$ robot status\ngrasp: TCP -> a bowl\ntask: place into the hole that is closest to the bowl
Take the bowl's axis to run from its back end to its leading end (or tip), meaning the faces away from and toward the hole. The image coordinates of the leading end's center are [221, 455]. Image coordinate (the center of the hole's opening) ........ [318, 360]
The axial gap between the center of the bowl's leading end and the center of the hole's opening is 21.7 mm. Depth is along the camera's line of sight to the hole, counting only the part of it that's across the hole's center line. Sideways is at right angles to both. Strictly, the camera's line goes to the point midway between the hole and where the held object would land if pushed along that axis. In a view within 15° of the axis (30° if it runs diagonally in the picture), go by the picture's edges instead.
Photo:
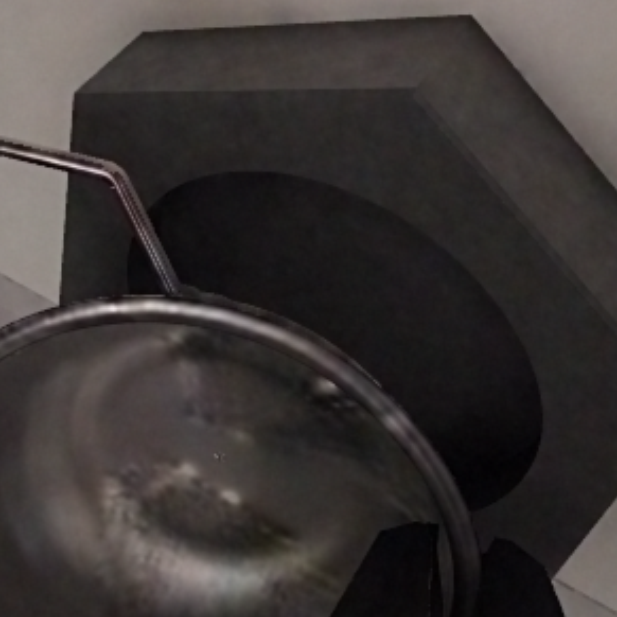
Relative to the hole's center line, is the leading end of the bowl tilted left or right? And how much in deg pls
Left, 8 deg

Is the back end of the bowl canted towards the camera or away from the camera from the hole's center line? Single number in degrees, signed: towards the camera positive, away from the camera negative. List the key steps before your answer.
If it were straight, the bowl would be seen about 59° from end-on
It's seen about 39° from end-on
Its back end leans 59 - 39 = 20° towards the camera, so its leading end points away from the camera
=> 20

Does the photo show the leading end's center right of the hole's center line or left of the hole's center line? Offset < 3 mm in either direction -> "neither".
Left

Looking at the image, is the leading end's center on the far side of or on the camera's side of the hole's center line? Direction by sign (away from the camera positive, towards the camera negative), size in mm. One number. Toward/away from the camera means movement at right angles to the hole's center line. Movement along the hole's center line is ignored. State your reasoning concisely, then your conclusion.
Leading end at [221, 455], hole at [318, 360]
Gap along the axis ≈ 21.7 mm
Pushed straight in, it lands at [273, 378]
Its miss has a component of 40.0 px away from the camera
Scale that way ≈ 3.05 px/mm
Offset = 40.0 / 3.05 = 13.1 mm
=> 13.1

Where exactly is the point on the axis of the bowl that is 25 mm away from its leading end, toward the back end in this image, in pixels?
[186, 543]

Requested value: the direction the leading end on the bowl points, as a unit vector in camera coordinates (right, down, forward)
[0.20, -0.44, 0.88]

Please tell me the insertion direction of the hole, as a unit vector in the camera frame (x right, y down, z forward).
[0.47, -0.60, 0.65]
